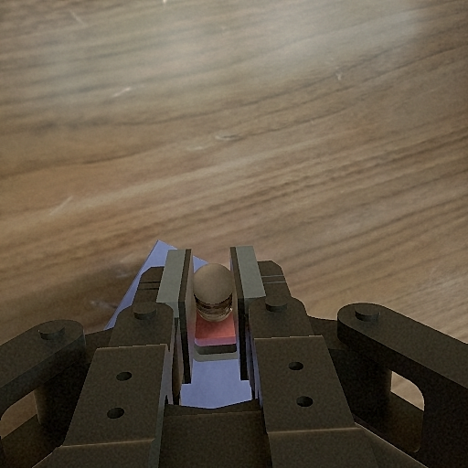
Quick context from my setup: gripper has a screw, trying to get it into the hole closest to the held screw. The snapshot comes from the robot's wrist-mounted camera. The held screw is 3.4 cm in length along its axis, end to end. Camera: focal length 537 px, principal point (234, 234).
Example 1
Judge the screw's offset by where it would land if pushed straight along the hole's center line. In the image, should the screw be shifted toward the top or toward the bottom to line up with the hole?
Toward the top
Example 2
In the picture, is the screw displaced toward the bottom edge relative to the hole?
Yes
